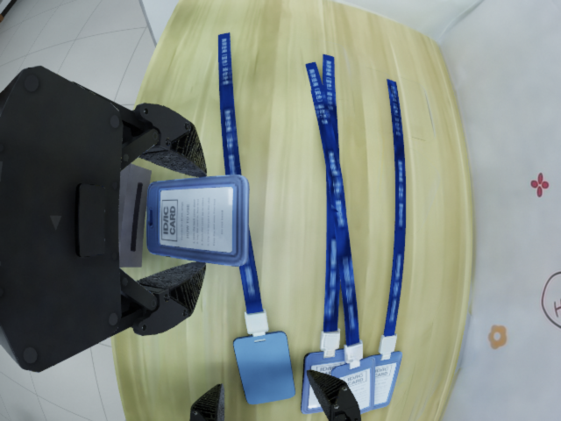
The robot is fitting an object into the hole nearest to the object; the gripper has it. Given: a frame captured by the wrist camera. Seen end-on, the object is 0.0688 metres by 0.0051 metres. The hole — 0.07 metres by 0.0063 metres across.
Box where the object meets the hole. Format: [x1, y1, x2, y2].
[60, 110, 230, 280]
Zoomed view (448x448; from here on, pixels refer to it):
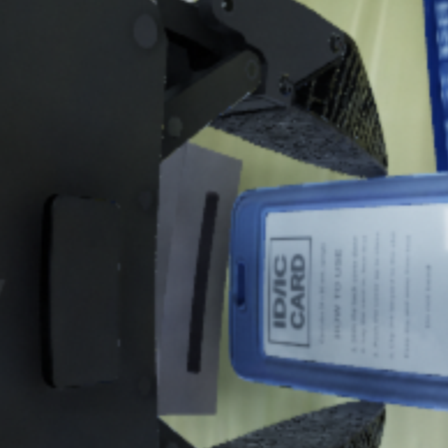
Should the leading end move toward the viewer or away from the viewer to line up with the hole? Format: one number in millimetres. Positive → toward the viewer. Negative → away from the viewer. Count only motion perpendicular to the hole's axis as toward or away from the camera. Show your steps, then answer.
Leading end at [232, 284], hole at [201, 281]
Gap along the axis ≈ 15.7 mm
Pushed straight in, it lands at [209, 283]
Its miss has a component of 8.7 px away from the viewer
Scale that way ≈ 2.07 px/mm
Offset = 8.7 / 2.07 = 4.2 mm
=> 4.2
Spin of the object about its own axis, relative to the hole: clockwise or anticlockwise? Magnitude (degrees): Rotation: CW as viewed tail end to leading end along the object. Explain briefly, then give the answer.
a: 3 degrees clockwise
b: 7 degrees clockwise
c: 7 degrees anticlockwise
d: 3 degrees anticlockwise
Across its leading end, its midline runs from [233, 366] to [235, 202]
Matched to the hole, that would run from [225, 366] to [242, 204]
So it's rolled about 7° anticlockwise
=> c
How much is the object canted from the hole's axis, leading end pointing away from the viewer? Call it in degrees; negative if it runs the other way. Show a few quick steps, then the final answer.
Leading end at [232, 284]
50 mm back along its center line: [330, 288]
If it were straight, that would be at [322, 288]
The difference has a component of 7.6 px away from the viewer
At about 2.19 px/mm, that's 7.6 / 2.19 = 3.5 mm
Its tail end leans asin(3.5 / 50) = 4° that way, so its leading end points toward the viewer
=> -4
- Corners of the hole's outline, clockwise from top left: [207, 189], [219, 193], [199, 374], [186, 373]
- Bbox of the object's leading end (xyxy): [228, 202, 240, 366]
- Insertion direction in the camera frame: [-0.92, 0.00, 0.39]
